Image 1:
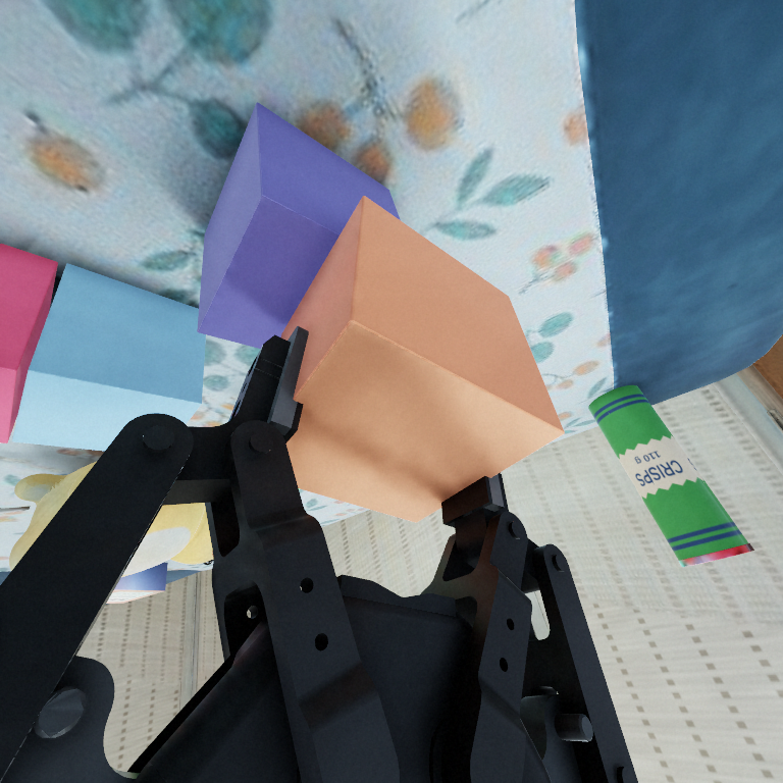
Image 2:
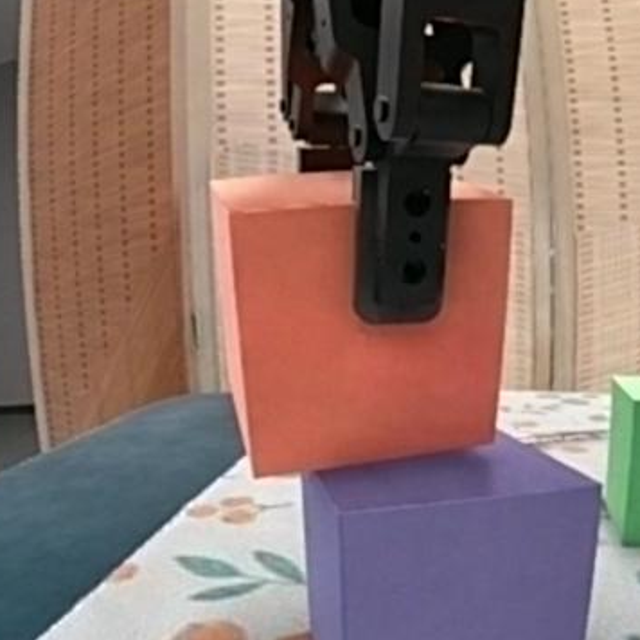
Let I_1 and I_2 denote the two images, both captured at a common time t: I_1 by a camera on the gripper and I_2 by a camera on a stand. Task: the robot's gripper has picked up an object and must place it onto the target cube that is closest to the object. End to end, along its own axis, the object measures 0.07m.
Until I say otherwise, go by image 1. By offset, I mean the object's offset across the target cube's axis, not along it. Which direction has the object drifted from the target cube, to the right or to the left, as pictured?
It has drifted to the right.

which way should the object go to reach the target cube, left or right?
left

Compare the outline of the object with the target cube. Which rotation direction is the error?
Counterclockwise

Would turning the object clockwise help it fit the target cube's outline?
Yes.

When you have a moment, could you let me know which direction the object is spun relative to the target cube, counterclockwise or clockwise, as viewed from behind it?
Counterclockwise

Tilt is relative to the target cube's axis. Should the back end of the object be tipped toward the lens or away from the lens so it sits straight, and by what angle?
Away from the lens, 12°

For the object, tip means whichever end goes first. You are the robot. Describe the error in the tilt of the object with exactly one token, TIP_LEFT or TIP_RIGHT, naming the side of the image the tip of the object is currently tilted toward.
TIP_RIGHT

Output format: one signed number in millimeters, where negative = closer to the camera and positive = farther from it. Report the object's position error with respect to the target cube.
2.5

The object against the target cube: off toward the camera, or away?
away

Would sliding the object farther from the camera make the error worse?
Yes
